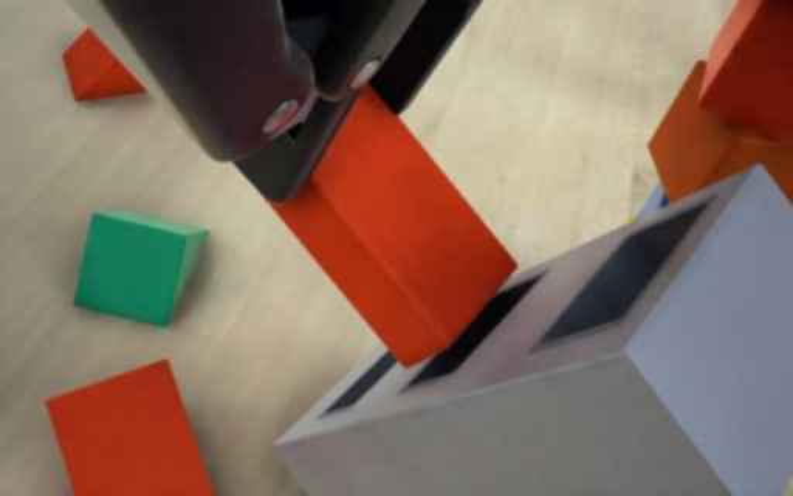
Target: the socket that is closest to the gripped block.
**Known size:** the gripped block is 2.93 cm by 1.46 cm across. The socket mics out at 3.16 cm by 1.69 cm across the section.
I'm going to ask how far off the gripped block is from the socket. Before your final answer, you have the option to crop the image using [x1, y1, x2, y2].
[180, 76, 600, 496]
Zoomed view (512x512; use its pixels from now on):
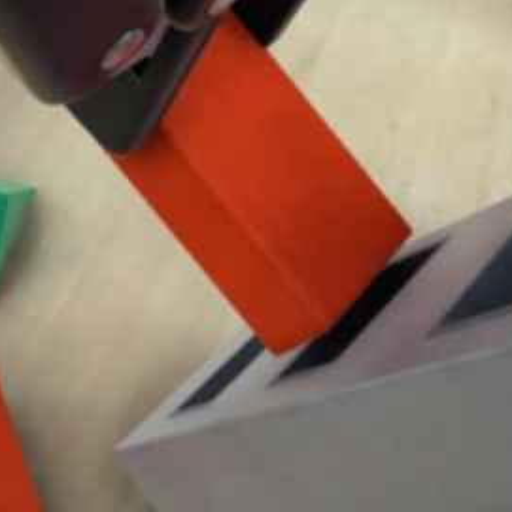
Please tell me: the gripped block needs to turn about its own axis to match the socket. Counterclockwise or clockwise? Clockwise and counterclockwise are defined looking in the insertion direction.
clockwise
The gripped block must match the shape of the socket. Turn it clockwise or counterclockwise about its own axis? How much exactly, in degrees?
8° clockwise
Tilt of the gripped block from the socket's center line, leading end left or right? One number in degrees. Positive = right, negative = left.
2
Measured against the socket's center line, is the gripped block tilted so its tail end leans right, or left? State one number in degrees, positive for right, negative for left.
-2
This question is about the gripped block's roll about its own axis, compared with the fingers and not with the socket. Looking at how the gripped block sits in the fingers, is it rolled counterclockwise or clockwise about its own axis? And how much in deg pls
9° counterclockwise
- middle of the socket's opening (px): (361, 309)
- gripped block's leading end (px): (347, 293)
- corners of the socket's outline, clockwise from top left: (382, 268), (444, 241), (334, 361), (275, 380)
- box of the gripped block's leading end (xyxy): [273, 230, 416, 361]
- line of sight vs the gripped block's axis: 80°
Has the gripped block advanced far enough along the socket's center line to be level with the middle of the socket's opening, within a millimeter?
no
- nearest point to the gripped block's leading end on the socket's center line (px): (348, 292)
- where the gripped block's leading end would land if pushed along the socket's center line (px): (360, 310)
